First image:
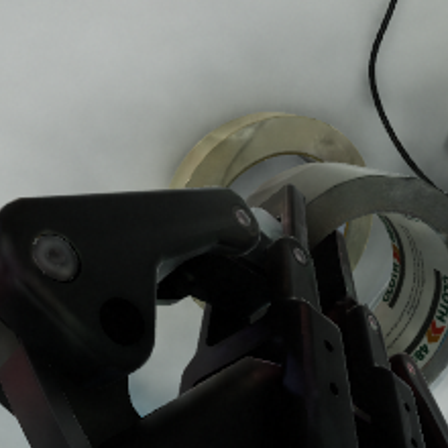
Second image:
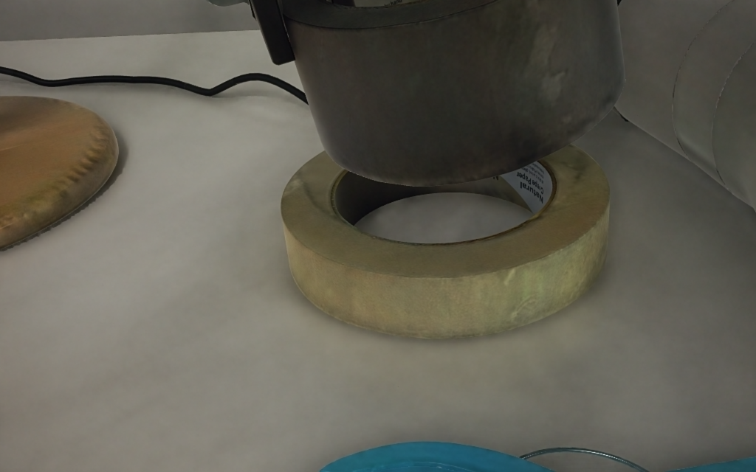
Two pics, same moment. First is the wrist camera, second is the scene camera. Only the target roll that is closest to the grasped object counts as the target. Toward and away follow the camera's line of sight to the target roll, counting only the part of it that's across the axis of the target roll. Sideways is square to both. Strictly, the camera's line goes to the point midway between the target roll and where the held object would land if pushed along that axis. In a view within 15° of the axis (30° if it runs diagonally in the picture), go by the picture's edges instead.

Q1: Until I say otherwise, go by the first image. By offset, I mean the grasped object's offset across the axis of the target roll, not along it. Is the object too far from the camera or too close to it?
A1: Too far from the camera, by 8.6 mm.
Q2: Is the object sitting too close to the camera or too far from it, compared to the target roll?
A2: Too far
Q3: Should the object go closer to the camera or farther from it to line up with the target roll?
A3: Closer
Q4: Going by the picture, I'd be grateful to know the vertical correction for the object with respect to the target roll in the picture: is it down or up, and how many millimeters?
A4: Up, 7.0 mm
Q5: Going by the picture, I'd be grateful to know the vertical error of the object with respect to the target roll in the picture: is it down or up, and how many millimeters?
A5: Down, 7.0 mm
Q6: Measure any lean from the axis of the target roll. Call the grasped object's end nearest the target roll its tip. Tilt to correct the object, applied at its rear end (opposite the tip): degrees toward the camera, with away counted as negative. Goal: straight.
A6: -11°
